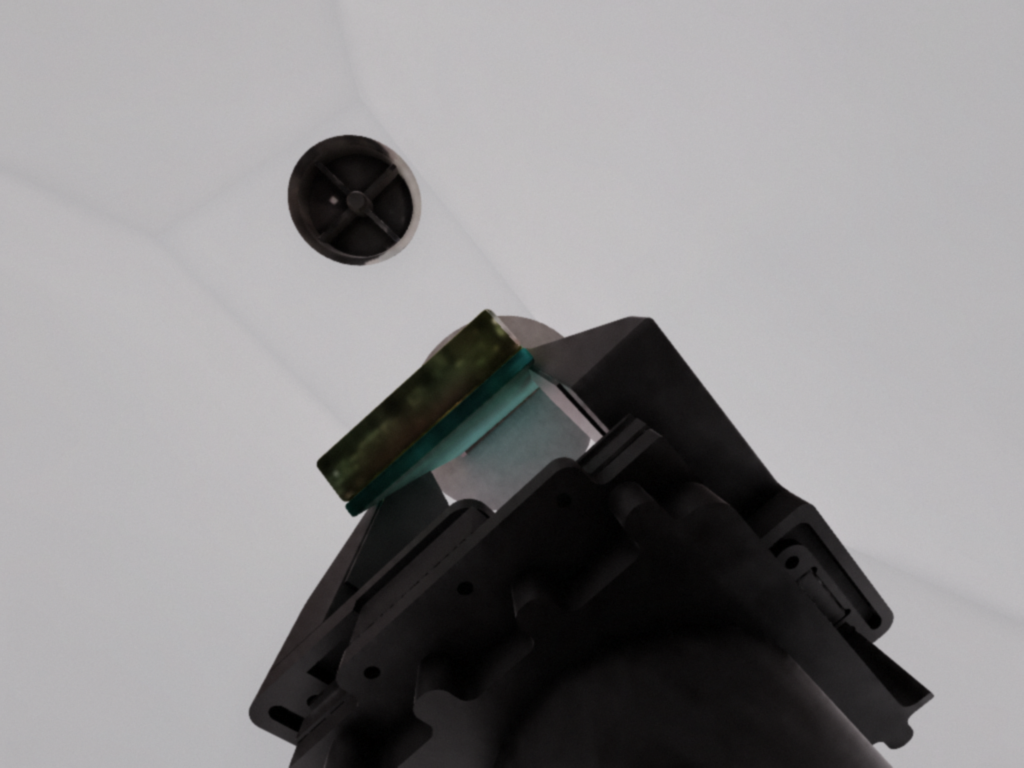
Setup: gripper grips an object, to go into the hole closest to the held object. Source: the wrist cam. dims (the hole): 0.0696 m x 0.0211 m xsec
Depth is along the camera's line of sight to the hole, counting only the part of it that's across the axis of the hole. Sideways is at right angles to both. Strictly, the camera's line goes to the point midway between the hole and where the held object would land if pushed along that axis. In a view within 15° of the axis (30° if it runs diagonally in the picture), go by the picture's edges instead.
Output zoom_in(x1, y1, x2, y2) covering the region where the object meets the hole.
zoom_in(280, 260, 590, 570)
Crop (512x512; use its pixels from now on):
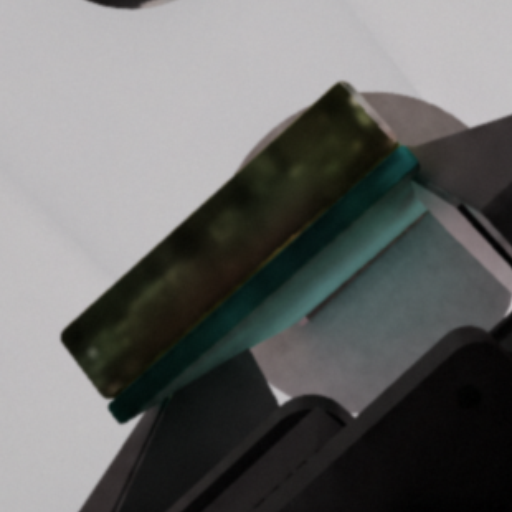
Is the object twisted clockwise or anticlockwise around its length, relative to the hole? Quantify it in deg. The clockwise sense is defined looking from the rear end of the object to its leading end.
Clockwise, 1 degree
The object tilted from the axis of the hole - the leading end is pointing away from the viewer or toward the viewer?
Away
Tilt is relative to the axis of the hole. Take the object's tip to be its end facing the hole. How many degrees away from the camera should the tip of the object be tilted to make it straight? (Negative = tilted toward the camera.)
-11°
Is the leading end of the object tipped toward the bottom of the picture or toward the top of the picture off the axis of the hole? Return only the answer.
Up
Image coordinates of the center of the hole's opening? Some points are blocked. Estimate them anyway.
(354, 242)
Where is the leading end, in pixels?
(350, 240)
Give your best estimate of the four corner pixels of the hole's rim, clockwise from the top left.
(270, 283), (405, 160), (442, 199), (301, 326)
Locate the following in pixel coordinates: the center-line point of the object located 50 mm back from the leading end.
(317, 244)
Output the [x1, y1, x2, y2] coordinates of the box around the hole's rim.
[270, 160, 442, 326]
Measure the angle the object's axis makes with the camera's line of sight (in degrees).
11 degrees
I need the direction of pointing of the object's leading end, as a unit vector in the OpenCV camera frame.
[0.13, 0.05, 0.99]
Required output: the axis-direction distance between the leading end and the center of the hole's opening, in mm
3.5 mm
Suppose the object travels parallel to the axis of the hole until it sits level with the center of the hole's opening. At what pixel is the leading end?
(353, 242)
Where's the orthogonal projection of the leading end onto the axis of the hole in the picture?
(351, 241)
